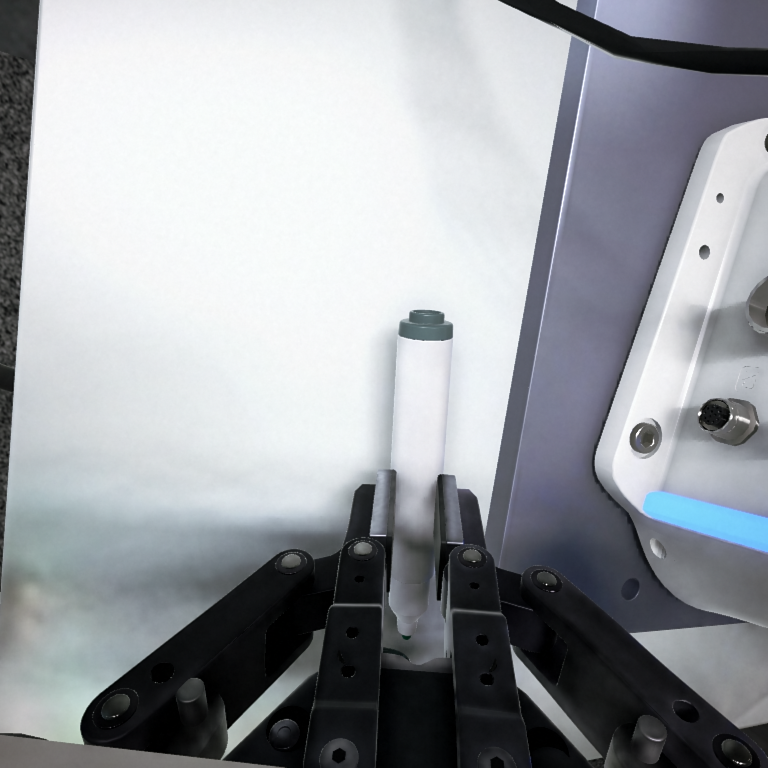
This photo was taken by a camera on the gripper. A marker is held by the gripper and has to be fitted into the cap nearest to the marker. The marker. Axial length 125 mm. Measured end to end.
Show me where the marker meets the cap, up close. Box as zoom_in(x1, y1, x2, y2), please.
zoom_in(340, 560, 470, 690)
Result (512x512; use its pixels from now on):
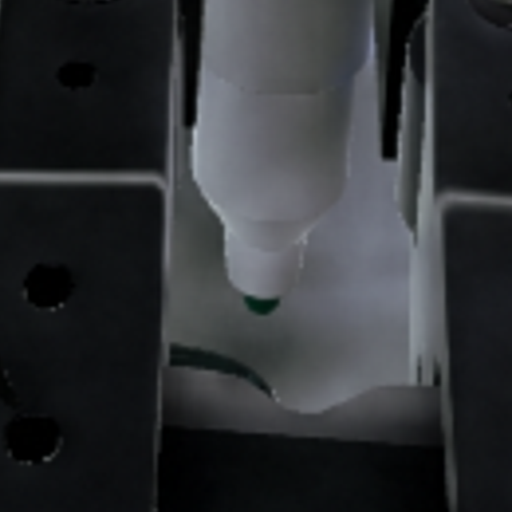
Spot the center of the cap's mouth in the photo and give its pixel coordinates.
(194, 396)
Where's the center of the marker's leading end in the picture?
(261, 308)
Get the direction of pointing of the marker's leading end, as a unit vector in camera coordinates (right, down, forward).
[-0.04, 0.96, 0.27]
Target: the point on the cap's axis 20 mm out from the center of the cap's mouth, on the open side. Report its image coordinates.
(220, 202)
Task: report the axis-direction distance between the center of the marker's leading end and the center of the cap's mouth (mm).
10 mm
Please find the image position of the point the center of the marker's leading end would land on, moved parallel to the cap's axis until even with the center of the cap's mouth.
(247, 404)
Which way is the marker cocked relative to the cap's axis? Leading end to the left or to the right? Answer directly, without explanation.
right
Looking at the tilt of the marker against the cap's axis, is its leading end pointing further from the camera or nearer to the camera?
further
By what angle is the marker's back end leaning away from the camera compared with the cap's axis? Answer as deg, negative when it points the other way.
-11
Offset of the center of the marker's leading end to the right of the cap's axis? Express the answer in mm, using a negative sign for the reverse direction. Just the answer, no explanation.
5
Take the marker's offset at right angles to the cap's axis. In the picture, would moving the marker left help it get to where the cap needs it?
Yes
